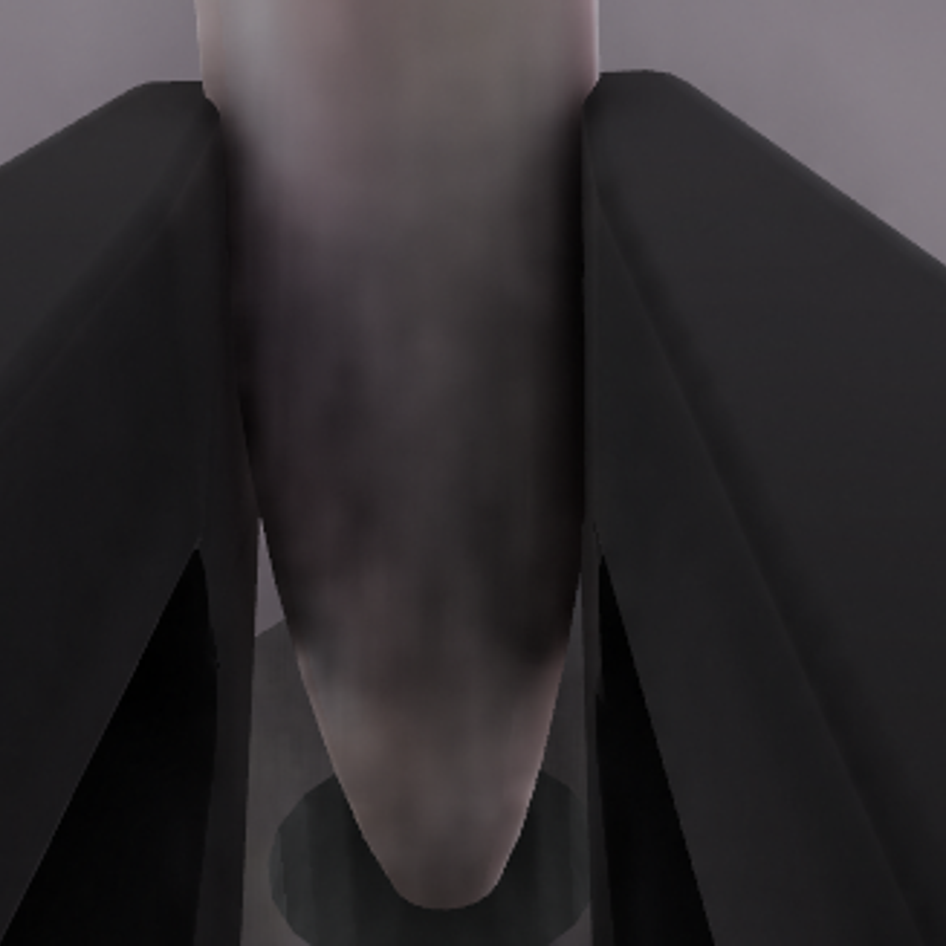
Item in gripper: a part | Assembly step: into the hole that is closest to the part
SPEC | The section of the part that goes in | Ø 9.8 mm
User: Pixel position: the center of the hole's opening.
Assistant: (435, 857)
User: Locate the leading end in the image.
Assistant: (445, 874)
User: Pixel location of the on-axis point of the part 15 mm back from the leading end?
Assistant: (422, 464)
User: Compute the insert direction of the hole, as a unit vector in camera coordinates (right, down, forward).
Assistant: [0.04, 0.88, 0.48]
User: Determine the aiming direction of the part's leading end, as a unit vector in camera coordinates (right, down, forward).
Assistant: [0.04, 0.91, 0.41]
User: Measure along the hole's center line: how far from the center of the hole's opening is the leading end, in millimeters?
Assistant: 0.9 mm
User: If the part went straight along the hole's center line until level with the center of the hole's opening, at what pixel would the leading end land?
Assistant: (446, 895)
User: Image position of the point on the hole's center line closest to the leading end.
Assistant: (433, 836)
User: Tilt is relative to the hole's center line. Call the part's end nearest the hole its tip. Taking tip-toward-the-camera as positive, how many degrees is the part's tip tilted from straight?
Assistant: 4 degrees
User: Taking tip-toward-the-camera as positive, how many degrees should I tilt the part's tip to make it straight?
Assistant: -4 degrees
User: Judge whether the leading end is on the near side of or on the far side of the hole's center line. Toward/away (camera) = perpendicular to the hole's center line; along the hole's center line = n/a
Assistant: Near side
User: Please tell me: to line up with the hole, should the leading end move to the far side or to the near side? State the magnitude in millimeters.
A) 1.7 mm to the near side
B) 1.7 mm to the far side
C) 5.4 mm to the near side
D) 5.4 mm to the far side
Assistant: B
